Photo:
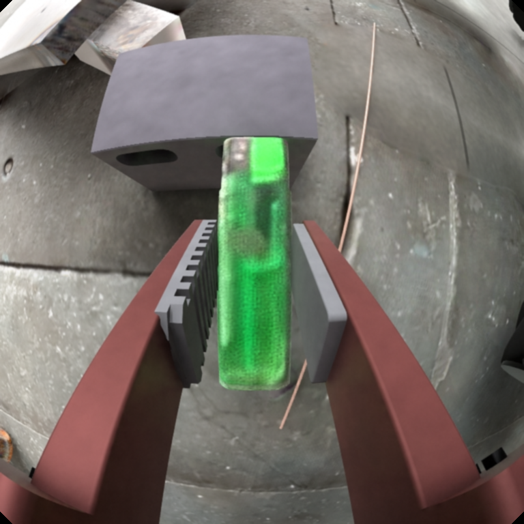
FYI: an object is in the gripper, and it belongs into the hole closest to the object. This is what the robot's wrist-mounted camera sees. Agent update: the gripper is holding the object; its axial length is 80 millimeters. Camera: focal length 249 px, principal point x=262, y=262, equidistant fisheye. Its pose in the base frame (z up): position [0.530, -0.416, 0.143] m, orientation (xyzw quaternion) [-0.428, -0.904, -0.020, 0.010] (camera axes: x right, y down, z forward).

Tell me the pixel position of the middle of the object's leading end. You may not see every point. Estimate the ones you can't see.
x=255, y=144
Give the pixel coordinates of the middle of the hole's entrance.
x=250, y=152
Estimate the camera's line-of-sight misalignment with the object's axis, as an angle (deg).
61
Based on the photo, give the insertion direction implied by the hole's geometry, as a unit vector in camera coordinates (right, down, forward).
[0.00, -1.00, -0.03]
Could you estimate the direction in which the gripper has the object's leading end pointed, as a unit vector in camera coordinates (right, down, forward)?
[0.00, -1.00, 0.04]
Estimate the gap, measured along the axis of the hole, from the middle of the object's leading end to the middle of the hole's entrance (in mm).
1.5
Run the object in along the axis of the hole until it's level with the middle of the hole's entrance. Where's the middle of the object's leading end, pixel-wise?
x=255, y=140
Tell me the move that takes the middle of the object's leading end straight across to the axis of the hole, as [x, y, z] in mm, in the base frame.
[1.3, -1.6, -9.9]
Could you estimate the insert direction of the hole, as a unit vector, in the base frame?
[-0.78, -0.63, 0.00]
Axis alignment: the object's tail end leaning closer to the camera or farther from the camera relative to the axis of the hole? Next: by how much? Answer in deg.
4° closer
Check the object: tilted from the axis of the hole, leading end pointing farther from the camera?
Yes
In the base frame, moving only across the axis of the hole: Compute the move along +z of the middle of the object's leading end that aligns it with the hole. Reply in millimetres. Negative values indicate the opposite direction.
-9.9
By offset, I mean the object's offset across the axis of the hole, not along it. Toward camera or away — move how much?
9.9 mm away from the camera.
